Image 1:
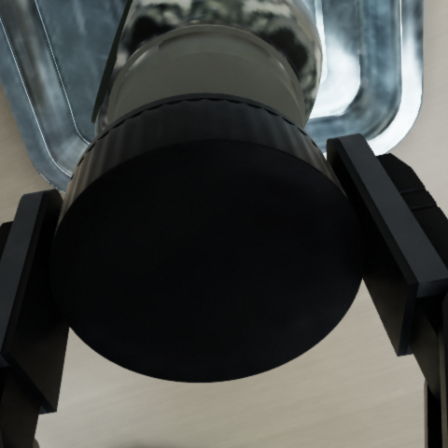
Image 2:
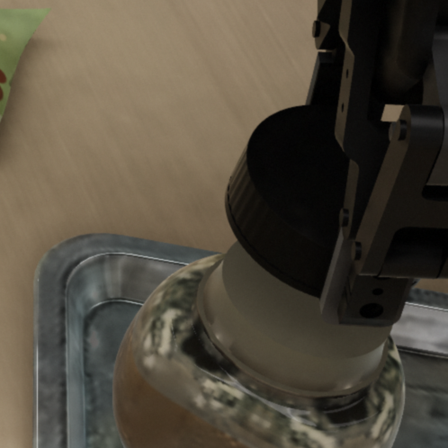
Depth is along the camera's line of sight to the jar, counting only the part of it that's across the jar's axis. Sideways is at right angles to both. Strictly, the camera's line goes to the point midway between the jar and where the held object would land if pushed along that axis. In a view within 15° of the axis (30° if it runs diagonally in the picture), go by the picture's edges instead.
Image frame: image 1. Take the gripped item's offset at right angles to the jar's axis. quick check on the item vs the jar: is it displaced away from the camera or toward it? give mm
away from the camera, 4.1 mm

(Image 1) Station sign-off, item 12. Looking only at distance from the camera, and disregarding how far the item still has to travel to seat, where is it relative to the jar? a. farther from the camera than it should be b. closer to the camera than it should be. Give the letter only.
a

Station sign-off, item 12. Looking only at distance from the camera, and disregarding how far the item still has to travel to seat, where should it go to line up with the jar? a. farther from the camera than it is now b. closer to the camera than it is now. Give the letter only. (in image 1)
b

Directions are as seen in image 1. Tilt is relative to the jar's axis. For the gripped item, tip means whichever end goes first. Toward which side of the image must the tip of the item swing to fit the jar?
Right

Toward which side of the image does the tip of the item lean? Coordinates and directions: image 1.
Left

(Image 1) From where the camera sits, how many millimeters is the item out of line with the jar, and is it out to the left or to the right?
2.2 mm, to the left
